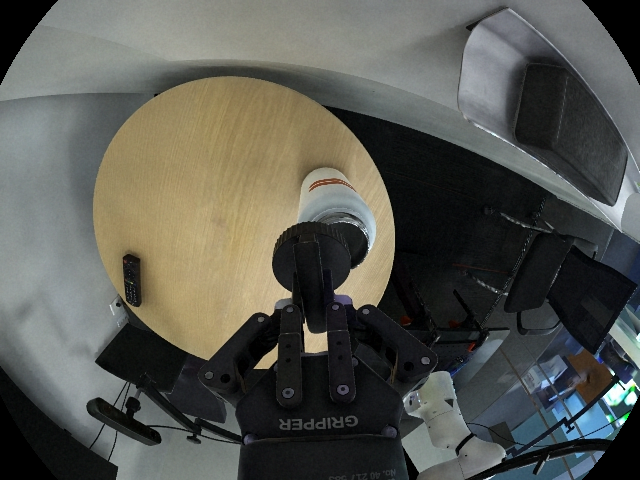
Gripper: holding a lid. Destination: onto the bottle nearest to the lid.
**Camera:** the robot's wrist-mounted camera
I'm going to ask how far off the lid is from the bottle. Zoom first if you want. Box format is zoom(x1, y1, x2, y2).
zoom(180, 170, 410, 400)
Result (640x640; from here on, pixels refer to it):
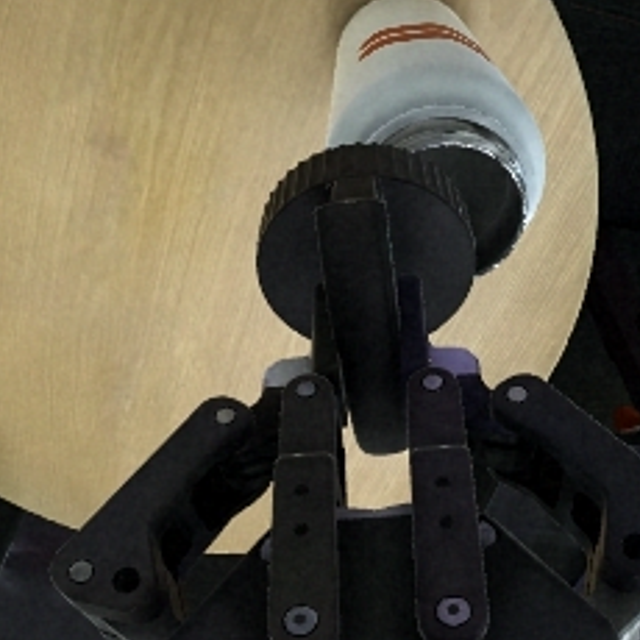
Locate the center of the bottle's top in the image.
[447, 217]
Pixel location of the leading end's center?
[365, 235]
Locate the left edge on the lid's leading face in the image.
[263, 249]
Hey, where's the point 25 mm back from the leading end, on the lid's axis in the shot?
[367, 282]
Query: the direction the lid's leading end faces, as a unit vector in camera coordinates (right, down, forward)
[-0.06, -0.52, 0.86]
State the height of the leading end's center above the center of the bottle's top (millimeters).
15.0
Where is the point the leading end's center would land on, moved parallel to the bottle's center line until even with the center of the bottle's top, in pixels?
[364, 214]
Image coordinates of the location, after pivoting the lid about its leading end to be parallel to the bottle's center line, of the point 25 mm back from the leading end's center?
[366, 275]
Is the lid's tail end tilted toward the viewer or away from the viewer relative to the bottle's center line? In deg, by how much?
6° away
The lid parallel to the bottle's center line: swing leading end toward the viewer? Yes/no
no
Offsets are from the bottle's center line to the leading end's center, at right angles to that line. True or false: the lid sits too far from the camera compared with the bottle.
False
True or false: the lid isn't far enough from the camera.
True
